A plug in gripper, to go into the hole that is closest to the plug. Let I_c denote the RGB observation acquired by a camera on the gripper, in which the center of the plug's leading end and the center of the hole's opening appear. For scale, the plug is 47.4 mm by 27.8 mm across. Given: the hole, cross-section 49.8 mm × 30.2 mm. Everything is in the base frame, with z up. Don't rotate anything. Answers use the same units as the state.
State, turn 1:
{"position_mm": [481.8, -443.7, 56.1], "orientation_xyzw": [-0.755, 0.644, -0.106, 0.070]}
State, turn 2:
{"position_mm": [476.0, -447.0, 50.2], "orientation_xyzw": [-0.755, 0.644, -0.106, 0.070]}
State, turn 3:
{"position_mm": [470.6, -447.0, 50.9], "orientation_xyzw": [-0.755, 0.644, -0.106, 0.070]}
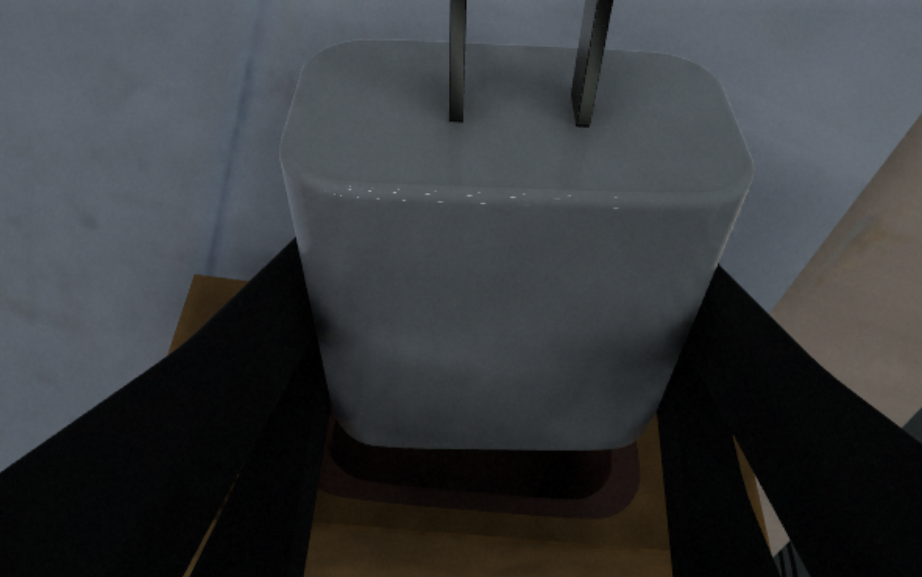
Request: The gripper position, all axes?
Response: [470.6, -447.0, 50.9]
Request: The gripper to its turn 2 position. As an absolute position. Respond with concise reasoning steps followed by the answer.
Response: Now at [470.6, -447.0, 50.9]
Move by [5.4, 0.0, -0.7]
x: 470.6 + 5.4 = 476.0
y: -447.0 + 0.0 = -447.0
z: 50.9 - 0.7 = 50.2
=> [476.0, -447.0, 50.2]
